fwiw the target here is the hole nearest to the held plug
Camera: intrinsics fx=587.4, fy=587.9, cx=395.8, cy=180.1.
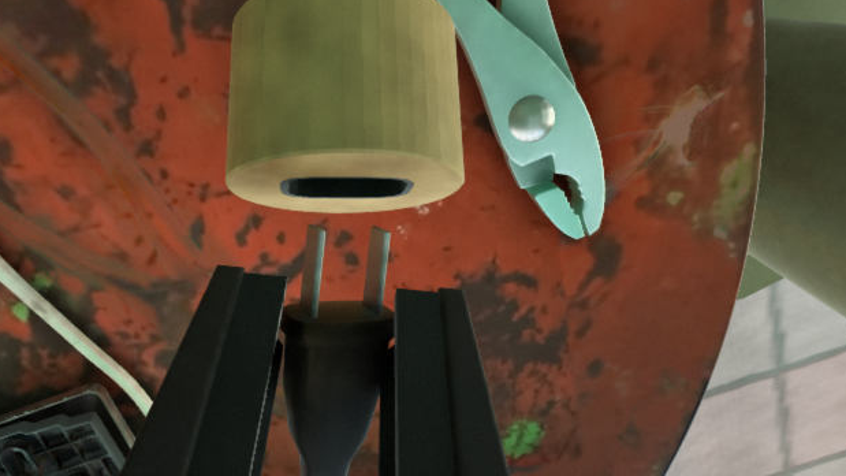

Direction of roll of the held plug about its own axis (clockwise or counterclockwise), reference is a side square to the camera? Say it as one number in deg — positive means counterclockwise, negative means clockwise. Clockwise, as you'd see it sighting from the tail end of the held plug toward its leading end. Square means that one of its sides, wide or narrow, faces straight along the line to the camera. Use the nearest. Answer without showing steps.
-25

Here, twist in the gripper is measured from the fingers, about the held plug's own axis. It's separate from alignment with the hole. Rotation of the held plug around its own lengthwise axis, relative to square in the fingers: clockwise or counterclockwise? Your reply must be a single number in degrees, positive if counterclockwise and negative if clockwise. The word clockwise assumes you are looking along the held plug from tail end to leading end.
-23

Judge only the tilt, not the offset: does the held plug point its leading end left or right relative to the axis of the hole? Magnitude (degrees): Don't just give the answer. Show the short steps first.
Leading end at [349, 227]
30 mm back along its center line: [333, 381]
If it were straight, that would be at [351, 396]
The difference has a component of 18.9 px left
At about 5.48 px/mm, that's 18.9 / 5.48 = 3.4 mm
Its tail end leans asin(3.4 / 30) = 7° that way, so its leading end points right
Answer: right, 7°

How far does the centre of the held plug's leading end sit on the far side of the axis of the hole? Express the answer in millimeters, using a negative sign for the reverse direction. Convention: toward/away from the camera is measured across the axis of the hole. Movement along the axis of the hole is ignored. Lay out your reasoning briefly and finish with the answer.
Leading end at [349, 227], hole at [347, 188]
Gap along the axis ≈ 9.7 mm
Pushed straight in, it lands at [349, 177]
Its miss has a component of 10.5 px toward the camera
Scale that way ≈ 1.31 px/mm
Offset = 10.5 / 1.31 = 8.0 mm
Answer: -8.0

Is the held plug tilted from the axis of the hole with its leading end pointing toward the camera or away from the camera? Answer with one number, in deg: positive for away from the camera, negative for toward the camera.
-20

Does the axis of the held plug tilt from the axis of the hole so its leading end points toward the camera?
yes

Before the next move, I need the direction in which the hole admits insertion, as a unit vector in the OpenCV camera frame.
[-0.03, -0.96, 0.26]

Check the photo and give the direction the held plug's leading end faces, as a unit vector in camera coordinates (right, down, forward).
[0.11, -0.99, -0.07]

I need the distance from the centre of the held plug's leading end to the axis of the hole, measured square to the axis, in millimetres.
8.1 mm
